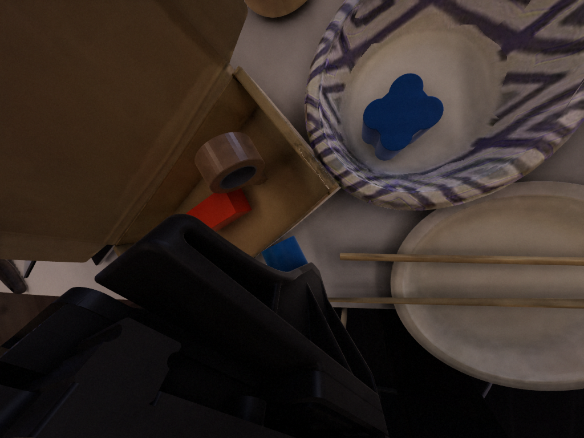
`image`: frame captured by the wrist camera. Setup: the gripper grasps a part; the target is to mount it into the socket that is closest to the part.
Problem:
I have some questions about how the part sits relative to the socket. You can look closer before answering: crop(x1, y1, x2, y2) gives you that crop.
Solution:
crop(150, 120, 320, 290)
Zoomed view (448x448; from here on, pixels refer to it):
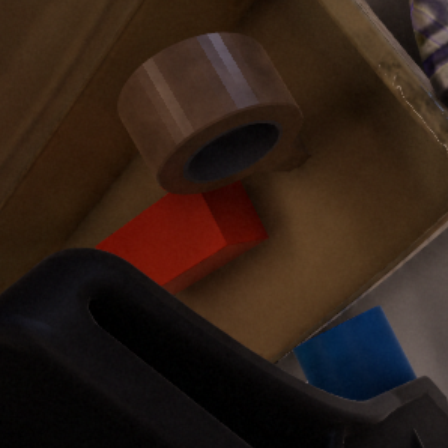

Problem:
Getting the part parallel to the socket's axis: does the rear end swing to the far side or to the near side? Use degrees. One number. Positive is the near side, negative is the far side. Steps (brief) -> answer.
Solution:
If it were straight, the part would be seen about 92° from end-on
It's seen about 89° from end-on
Its rear end leans 92 - 89 = 3° to the near side, so its leading end points to the far side
Answer: -3

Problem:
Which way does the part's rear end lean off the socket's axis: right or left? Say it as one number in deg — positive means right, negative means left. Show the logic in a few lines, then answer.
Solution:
Leading end at (336, 326)
20 mm back along its center line: (366, 387)
If it were straight, that would be at (370, 384)
The difference has a component of 4.8 px left
At about 3.39 px/mm, that's 4.8 / 3.39 = 1.4 mm
Its rear end leans asin(1.4 / 20) = 4° that way, so its leading end points right
Answer: -4

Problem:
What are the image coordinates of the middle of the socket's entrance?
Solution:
(235, 153)

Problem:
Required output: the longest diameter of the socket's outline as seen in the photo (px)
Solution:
100

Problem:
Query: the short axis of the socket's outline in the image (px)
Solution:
39

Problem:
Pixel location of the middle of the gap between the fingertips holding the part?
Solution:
(386, 406)

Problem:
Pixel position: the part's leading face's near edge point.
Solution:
(336, 325)

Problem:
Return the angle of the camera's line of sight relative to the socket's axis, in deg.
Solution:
68

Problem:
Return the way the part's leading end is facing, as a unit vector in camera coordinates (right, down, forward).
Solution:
[-0.45, -0.89, 0.10]

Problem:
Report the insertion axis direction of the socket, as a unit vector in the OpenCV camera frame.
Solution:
[-0.51, -0.86, 0.04]

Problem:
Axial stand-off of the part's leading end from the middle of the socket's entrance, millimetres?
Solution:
61.5 mm

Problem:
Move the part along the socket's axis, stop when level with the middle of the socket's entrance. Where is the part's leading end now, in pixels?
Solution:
(235, 153)
